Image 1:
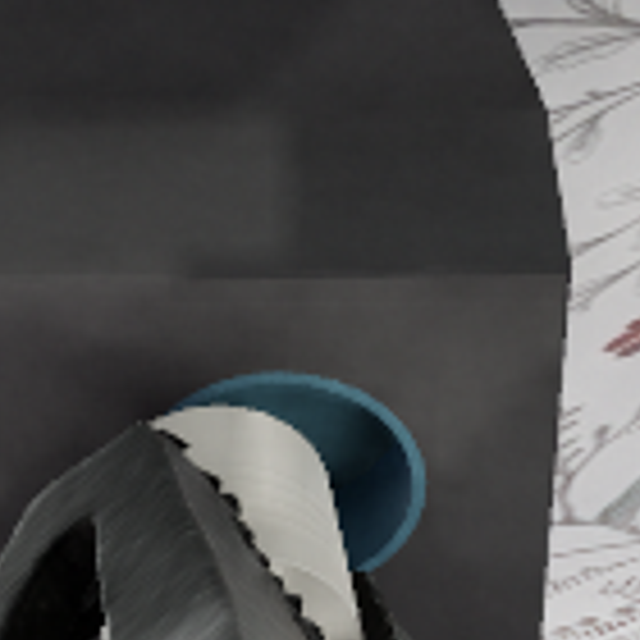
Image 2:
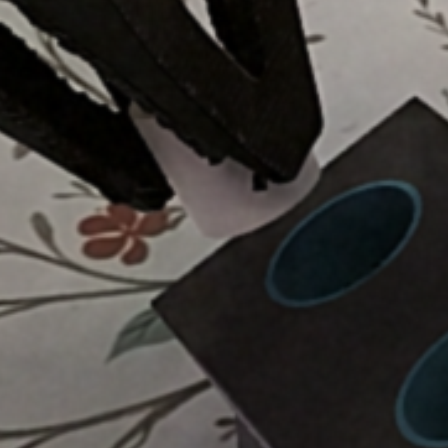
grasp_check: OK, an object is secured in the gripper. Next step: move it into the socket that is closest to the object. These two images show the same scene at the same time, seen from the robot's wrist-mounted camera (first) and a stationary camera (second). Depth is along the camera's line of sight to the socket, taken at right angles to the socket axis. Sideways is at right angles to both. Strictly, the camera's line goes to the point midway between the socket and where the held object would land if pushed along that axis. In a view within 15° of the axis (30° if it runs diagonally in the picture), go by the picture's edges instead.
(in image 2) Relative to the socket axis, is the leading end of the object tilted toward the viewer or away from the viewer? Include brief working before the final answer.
If it were straight, the object would be seen about 63° from end-on
It's seen about 69° from end-on
Its rear end leans 69 - 63 = 6° away from the viewer, so its leading end points toward the viewer
=> toward
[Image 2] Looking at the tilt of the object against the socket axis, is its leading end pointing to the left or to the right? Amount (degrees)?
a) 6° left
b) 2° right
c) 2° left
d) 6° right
a
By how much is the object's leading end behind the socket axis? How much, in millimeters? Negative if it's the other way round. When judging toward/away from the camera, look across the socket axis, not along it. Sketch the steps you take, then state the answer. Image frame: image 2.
Image 2: leading end at x=259, y=198, socket at x=343, y=242
Image 1: leading end at x=211, y=504, socket at x=278, y=489
Let g be the gap along the axis, d the offset away from image 2's camera, and s the offset to the right in image 2
s ≈ -6.1 mm
In image 2 it looks 11.9 mm out along the axis: 0.88 g + 0.48 d = 11.9
In image 1 it looks 1.3 mm out along the axis: 0.65 g - 0.76 d + 0.05 s = 1.3
Solving: g = 10.0 mm, d = 6.4 mm
=> +6.4
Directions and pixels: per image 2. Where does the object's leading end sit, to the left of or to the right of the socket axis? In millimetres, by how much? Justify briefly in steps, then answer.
Leading end at x=259, y=198, socket at x=343, y=242
Gap along the axis ≈ 10.1 mm
Pushed straight in, it lands at x=296, y=249
Its miss has a component of 42.2 px to the left
Scale that way ≈ 6.98 px/mm
Offset = 42.2 / 6.98 = 6.0 mm
=> 6.0 mm left
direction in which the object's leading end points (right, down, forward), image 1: [-0.09, -0.61, 0.79]
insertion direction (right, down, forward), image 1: [0.02, -0.68, 0.73]
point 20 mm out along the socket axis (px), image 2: x=268, y=138
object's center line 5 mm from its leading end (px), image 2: x=242, y=169
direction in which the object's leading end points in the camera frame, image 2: [0.42, 0.78, 0.46]
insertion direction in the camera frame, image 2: [0.47, 0.69, 0.55]
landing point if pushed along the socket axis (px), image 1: x=213, y=428
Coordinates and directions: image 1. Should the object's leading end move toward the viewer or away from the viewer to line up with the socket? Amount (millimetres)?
6.7 mm away
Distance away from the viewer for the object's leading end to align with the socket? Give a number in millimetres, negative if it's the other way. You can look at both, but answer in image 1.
+6.7
